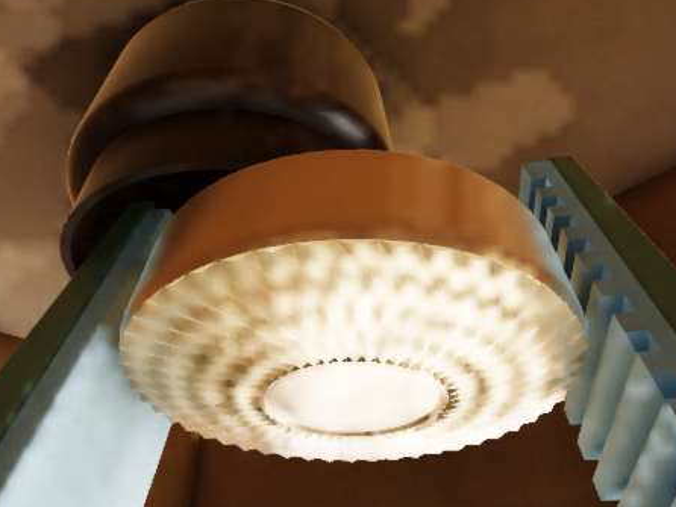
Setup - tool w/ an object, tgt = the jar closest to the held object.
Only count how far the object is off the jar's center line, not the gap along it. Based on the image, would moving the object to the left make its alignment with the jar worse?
No
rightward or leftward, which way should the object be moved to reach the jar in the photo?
leftward
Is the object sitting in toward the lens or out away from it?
in
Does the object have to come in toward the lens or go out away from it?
out
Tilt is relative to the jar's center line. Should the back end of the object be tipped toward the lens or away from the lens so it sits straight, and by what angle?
Away from the lens, 4°
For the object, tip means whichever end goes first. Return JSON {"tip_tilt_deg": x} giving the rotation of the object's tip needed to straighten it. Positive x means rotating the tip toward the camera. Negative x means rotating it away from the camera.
{"tip_tilt_deg": 4}
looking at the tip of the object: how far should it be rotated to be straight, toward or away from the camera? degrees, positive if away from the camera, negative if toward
-4°
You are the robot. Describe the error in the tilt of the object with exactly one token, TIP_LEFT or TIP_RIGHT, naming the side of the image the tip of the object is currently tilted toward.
TIP_RIGHT
